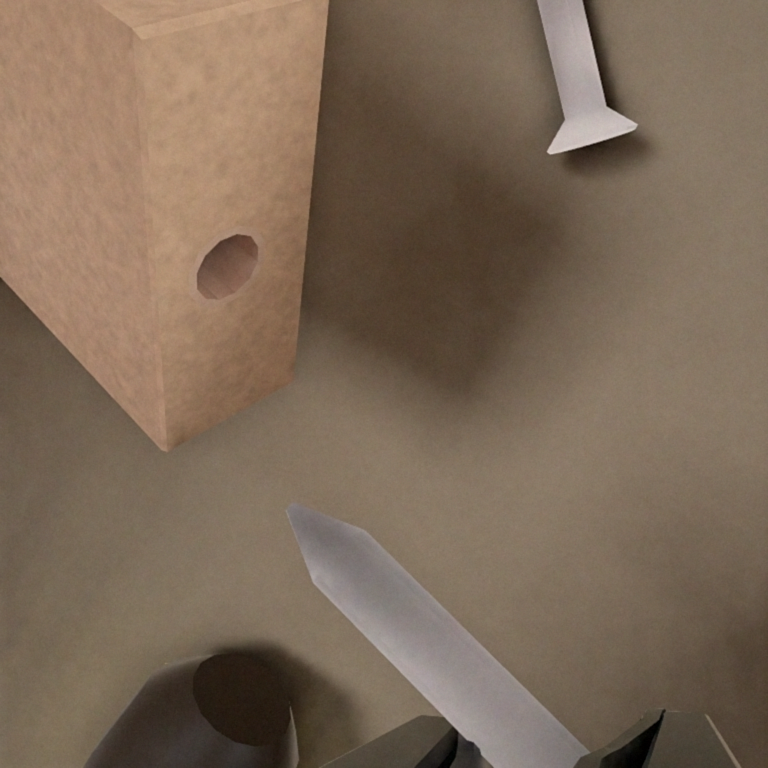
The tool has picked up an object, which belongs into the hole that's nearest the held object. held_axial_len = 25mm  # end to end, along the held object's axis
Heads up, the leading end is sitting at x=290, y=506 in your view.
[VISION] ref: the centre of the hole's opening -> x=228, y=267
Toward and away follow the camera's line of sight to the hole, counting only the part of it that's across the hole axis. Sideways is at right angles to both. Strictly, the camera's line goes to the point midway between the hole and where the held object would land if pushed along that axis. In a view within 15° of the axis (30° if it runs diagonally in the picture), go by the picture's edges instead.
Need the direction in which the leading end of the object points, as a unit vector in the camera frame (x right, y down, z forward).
[-0.72, -0.67, 0.21]
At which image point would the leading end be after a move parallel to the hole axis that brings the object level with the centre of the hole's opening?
x=154, y=369
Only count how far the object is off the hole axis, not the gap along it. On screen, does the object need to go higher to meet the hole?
Yes
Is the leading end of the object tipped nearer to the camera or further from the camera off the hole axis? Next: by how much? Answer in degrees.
nearer, 13.7°
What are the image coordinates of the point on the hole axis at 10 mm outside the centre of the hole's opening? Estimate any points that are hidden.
x=328, y=354
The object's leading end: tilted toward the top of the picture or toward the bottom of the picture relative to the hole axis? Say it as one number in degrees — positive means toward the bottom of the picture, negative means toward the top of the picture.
-0.9
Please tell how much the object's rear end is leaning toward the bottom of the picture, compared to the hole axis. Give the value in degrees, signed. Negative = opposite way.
0.9
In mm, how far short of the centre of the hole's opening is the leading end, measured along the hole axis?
14.2 mm
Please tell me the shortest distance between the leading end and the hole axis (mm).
8.5 mm
